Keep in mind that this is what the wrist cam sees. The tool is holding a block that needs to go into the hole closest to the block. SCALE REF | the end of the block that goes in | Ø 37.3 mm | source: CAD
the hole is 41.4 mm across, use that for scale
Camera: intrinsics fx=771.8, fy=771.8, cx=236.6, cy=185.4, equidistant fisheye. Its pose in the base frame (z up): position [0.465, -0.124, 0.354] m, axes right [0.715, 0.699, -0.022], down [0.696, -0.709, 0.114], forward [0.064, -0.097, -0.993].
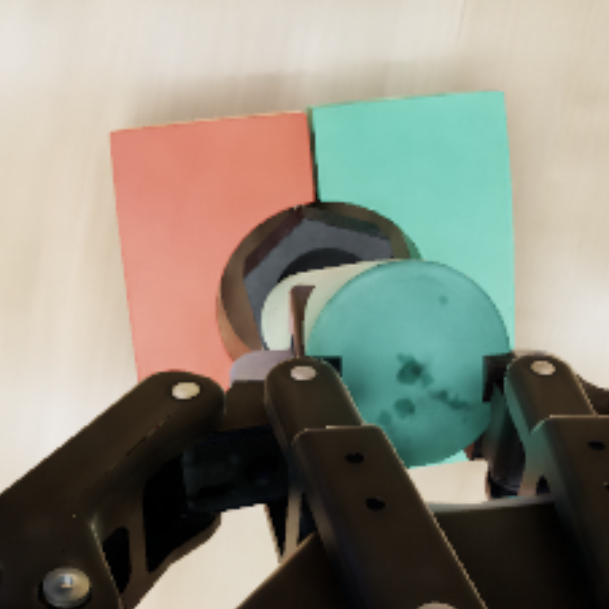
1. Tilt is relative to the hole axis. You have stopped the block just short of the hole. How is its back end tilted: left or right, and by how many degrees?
Right, 6°
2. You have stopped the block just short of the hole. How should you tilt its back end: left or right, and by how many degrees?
Left, 6°
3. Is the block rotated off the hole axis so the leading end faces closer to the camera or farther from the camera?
farther
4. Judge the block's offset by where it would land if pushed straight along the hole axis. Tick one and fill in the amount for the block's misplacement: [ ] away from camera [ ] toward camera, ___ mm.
Away from camera, 2.9 mm
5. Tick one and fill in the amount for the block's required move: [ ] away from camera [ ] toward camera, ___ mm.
Toward camera, 2.9 mm
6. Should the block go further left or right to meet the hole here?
right
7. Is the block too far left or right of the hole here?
left
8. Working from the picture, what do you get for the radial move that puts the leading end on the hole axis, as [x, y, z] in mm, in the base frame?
[1.3, 8.5, 0.0]
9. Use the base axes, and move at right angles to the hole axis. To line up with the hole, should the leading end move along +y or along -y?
+y
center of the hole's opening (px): [327, 300]
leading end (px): [311, 321]
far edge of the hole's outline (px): [341, 349]
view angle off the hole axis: 16 degrees
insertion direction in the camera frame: [0.02, -0.11, 0.99]
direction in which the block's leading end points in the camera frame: [-0.02, 0.12, 0.99]
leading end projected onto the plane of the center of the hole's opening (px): [309, 313]
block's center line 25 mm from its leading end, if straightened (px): [316, 342]
